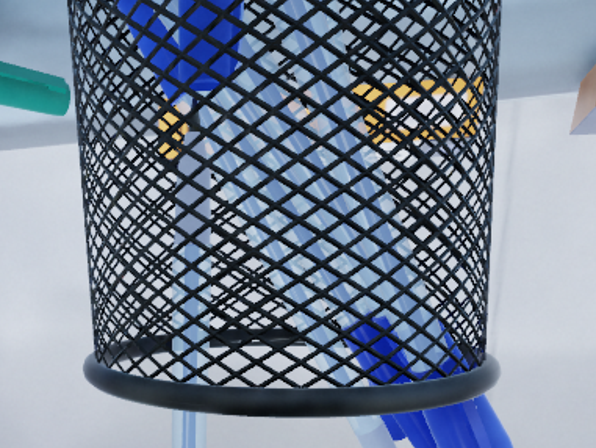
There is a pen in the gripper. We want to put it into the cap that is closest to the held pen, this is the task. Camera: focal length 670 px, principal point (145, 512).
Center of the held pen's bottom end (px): (194, 95)
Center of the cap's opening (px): (205, 86)
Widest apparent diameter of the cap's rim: 42 px
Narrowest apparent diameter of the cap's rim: 9 px
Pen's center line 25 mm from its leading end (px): (192, 244)
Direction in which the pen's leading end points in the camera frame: [-0.01, -0.93, -0.36]
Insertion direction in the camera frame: [-0.02, -0.93, -0.37]
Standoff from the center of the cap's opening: 1.4 mm
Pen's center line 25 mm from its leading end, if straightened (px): (194, 244)
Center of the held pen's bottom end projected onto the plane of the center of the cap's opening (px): (194, 86)
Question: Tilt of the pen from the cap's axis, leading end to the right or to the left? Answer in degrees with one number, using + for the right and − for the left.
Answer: 1
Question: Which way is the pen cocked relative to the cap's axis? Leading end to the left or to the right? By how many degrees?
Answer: 1° right
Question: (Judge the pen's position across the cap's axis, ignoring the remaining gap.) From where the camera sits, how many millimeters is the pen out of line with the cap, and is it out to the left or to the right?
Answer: 1.9 mm, to the left
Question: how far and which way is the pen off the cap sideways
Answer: 1.9 mm left
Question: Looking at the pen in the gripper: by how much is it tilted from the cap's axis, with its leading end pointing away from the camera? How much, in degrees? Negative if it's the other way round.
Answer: 1
